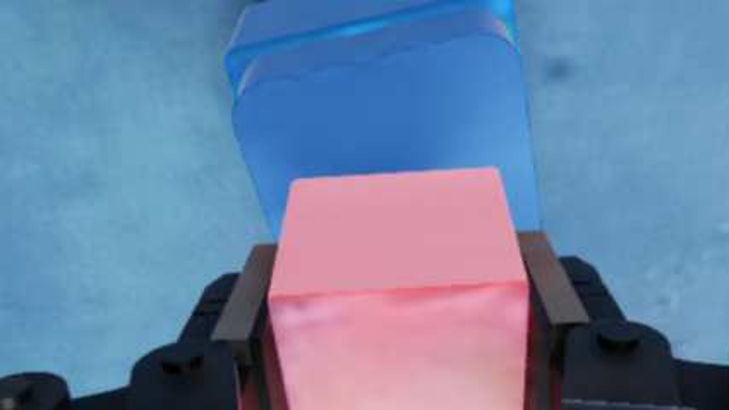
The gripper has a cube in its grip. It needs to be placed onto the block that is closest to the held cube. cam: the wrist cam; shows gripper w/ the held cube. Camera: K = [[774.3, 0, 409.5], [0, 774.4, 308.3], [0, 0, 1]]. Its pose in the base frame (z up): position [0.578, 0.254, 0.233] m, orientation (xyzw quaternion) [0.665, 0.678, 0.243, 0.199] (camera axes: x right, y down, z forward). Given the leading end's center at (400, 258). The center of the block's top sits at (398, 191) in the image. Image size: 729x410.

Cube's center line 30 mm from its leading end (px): (404, 365)
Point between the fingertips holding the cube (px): (402, 302)
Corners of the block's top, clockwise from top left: (217, 90), (519, 22), (549, 276), (303, 324)
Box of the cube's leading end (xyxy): [290, 164, 498, 339]
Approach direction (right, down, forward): [-0.05, -0.59, 0.80]
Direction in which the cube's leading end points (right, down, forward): [-0.03, -0.59, 0.81]
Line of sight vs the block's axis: 28 degrees
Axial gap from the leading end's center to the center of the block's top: 32.2 mm
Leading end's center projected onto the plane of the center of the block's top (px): (394, 178)
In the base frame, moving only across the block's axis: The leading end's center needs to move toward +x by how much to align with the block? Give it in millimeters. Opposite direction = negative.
3.3
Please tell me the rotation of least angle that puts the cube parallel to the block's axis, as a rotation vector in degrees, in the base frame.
[-2, 0, 0]
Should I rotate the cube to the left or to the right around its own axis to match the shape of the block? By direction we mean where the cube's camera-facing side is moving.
Left
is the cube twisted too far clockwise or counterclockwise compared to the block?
clockwise
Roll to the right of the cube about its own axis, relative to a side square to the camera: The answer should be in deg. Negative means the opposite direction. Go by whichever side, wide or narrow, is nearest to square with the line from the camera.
-2
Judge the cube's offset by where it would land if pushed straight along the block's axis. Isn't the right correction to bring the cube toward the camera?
No
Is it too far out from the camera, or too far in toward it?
Too far in toward the camera, 3.4 mm.
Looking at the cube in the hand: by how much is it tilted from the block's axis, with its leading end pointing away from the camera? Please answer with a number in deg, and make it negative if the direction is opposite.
0
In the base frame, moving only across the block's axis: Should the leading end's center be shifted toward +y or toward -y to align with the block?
+y
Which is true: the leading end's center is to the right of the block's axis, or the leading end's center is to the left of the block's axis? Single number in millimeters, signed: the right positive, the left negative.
-0.7
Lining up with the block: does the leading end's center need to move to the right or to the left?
Right
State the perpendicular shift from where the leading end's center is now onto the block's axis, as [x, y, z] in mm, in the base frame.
[3.3, 1.0, 0.0]
